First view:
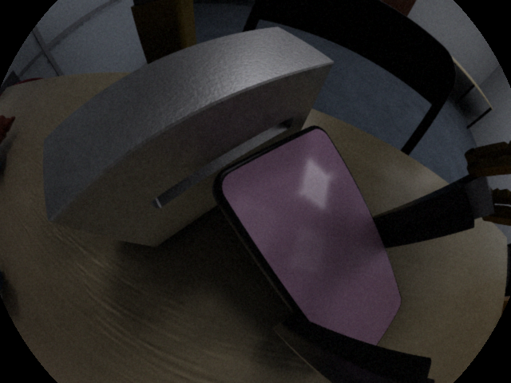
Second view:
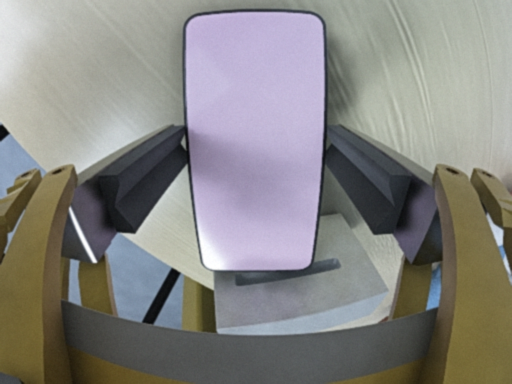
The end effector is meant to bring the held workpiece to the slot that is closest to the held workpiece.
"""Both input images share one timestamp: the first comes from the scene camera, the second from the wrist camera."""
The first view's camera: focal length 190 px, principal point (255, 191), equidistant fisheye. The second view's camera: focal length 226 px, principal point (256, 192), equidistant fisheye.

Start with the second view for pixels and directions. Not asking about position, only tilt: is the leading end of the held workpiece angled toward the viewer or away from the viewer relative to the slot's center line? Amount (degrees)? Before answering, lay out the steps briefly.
Leading end at (257, 269)
50 mm back along its center line: (256, 200)
If it were straight, that would be at (256, 212)
The difference has a component of 13.4 px away from the viewer
At about 1.15 px/mm, that's 13.4 / 1.15 = 11.7 mm
Its rear end leans asin(11.7 / 50) = 14° that way, so its leading end points toward the viewer
So: Toward, 14°

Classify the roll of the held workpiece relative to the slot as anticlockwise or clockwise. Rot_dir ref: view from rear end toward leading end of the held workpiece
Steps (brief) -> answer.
Across its leading end, its midline runs from (208, 268) to (306, 268)
Matched to the slot, that would run from (207, 273) to (304, 263)
So it's rolled about 9° clockwise
So: Clockwise

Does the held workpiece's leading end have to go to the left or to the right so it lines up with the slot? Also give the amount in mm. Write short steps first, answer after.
Leading end at (257, 269), slot at (290, 272)
Gap along the axis ≈ 3.9 mm
Pushed straight in, it lands at (257, 273)
Its miss has a component of 32.6 px to the left
Scale that way ≈ 1.47 px/mm
Offset = 32.6 / 1.47 = 22.2 mm
So: Right, 22.2 mm
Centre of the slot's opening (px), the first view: (229, 157)
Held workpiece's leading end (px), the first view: (272, 144)
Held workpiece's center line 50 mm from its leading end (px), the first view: (325, 231)
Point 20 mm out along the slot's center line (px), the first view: (257, 193)
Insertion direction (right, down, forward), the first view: [-0.60, -0.77, 0.21]
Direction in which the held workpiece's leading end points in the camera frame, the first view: [-0.53, -0.85, -0.01]
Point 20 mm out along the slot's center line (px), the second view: (293, 253)
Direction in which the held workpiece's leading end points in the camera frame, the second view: [0.01, 0.94, 0.35]
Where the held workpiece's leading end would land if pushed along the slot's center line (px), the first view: (267, 139)
